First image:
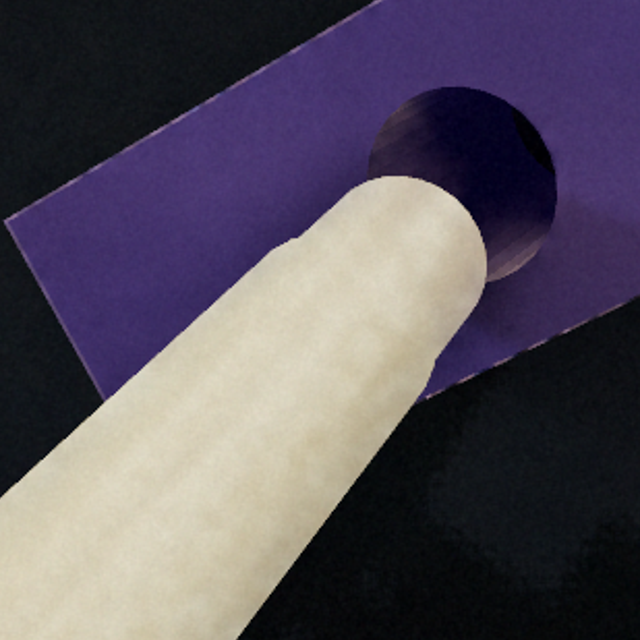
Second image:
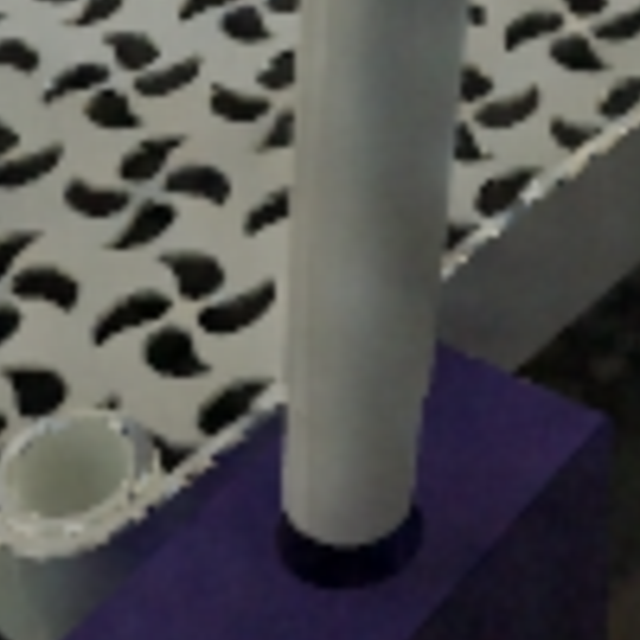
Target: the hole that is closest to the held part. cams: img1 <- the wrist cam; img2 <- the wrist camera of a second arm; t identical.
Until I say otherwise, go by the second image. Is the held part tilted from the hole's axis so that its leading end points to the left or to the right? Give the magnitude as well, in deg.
6 deg left
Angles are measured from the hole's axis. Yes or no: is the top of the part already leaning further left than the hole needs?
no
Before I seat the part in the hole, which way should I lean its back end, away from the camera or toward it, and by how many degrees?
Away from the camera, by 2 degrees.
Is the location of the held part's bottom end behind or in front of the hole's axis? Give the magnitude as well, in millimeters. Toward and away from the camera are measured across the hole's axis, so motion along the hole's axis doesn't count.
3.8 mm in front
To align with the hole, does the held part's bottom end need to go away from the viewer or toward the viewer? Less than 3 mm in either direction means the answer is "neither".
Away
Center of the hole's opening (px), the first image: [460, 186]
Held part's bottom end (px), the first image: [406, 255]
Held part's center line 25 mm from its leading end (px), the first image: [299, 372]
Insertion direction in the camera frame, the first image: [0.41, -0.30, 0.86]
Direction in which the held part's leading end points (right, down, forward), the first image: [0.32, -0.36, 0.88]
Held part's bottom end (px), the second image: [347, 503]
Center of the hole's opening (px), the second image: [350, 532]
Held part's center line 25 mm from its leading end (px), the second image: [361, 314]
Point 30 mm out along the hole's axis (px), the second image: [334, 310]
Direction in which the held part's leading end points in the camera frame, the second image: [-0.14, 0.85, 0.50]
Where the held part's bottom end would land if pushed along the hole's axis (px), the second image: [351, 559]
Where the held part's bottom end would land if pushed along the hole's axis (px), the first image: [444, 229]
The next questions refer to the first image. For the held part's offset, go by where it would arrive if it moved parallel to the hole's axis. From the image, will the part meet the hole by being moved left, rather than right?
No
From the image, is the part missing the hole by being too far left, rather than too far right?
Yes
